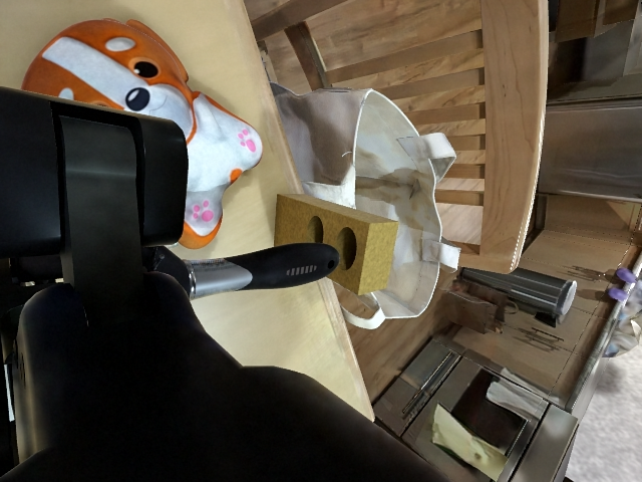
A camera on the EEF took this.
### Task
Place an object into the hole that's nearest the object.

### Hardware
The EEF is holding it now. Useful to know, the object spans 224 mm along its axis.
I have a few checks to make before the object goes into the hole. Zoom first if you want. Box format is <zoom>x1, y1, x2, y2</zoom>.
<zoom>190, 150, 410, 370</zoom>
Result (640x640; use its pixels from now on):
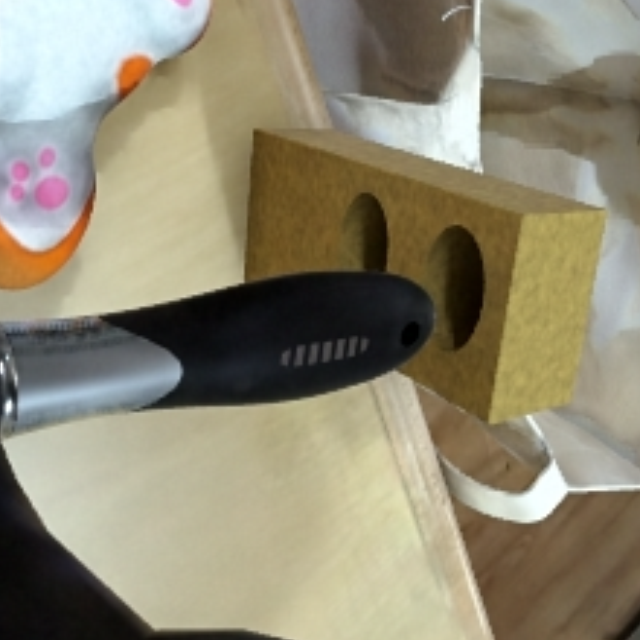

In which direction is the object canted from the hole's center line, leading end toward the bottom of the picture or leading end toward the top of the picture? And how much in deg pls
0°

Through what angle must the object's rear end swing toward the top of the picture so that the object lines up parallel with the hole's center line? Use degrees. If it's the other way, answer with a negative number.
0

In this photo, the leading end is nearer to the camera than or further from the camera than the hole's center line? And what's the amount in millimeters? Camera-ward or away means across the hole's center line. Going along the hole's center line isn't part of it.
1.7 mm further

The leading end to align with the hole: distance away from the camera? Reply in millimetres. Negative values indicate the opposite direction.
-1.7

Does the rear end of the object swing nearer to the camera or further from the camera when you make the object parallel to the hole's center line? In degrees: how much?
2° further

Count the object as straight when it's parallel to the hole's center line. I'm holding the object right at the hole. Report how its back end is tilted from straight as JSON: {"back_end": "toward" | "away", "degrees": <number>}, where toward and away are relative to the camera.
{"back_end": "toward", "degrees": 2}
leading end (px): [431, 317]
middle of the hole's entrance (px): [451, 289]
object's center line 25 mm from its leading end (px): [356, 329]
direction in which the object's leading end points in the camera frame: [0.75, -0.08, 0.65]
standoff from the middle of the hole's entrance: 6.8 mm
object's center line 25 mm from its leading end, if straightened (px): [355, 329]
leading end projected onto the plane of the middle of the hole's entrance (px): [450, 314]
